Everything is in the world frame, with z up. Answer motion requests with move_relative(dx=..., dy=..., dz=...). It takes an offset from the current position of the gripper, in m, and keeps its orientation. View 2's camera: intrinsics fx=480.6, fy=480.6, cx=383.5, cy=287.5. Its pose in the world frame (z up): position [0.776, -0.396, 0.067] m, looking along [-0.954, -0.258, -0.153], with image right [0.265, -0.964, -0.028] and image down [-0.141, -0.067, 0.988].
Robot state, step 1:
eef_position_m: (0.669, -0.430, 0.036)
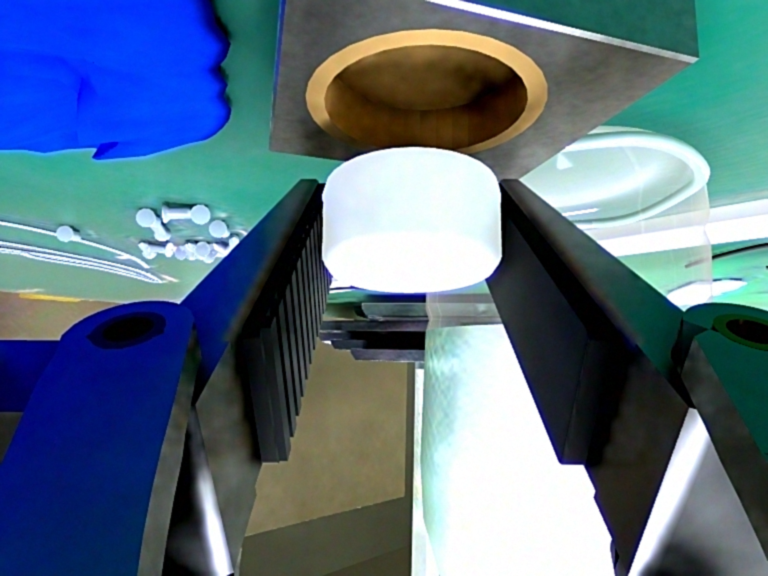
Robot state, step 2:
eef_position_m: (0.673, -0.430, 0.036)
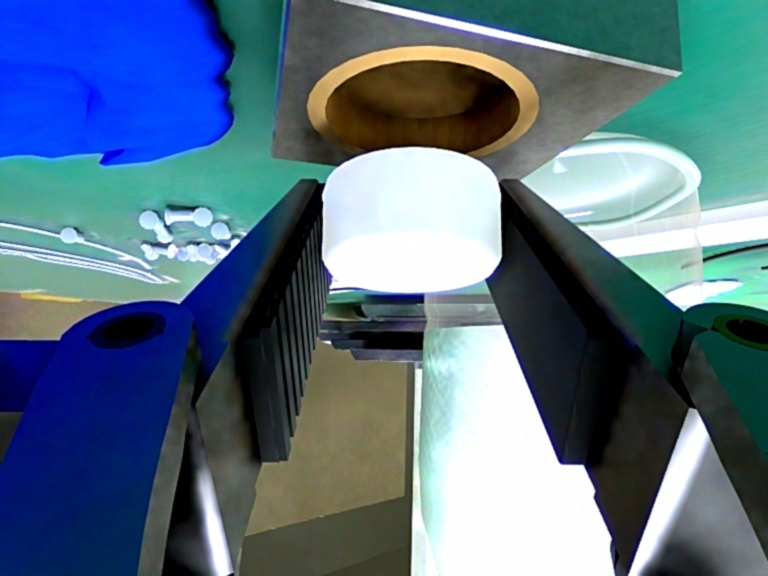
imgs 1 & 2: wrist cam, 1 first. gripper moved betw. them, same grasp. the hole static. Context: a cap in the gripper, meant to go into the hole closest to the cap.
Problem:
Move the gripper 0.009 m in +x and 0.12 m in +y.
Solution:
move_relative(dx=0.009, dy=0.120, dz=0.000)
